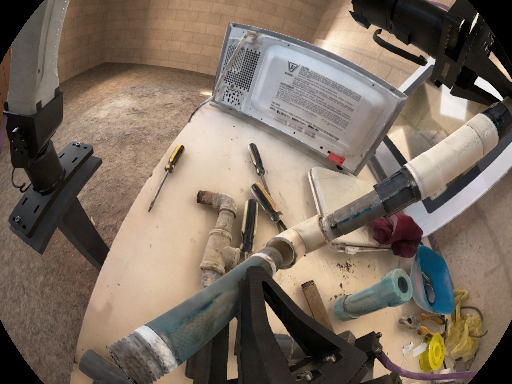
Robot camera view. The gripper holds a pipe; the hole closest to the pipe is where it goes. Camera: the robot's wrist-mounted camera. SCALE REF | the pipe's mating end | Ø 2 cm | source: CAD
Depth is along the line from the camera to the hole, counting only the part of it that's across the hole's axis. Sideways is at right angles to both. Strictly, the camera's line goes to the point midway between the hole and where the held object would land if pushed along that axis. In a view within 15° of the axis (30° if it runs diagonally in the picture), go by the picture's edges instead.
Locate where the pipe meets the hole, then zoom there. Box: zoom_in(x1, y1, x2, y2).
zoom_in(190, 200, 320, 330)
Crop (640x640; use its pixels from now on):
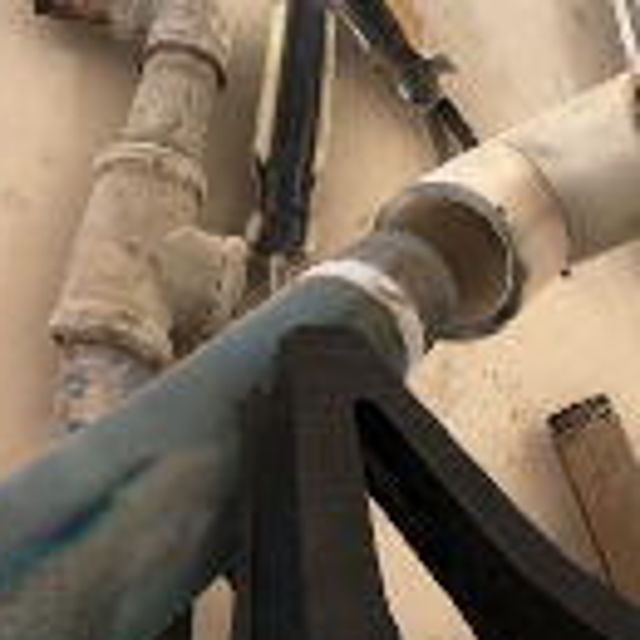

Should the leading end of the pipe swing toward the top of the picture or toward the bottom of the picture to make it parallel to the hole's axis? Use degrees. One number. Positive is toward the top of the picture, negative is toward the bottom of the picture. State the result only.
-4

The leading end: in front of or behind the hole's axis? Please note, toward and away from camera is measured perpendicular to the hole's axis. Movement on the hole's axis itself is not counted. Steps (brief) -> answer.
Leading end at (397, 290), hole at (444, 263)
Gap along the axis ≈ 5.1 mm
Pushed straight in, it lands at (412, 279)
Its miss has a component of 35.7 px away from the viewer
Scale that way ≈ 5.4 px/mm
Offset = 35.7 / 5.4 = 6.6 mm
Final answer: Behind
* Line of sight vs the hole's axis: 32 degrees
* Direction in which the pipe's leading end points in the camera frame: [0.47, -0.09, 0.88]
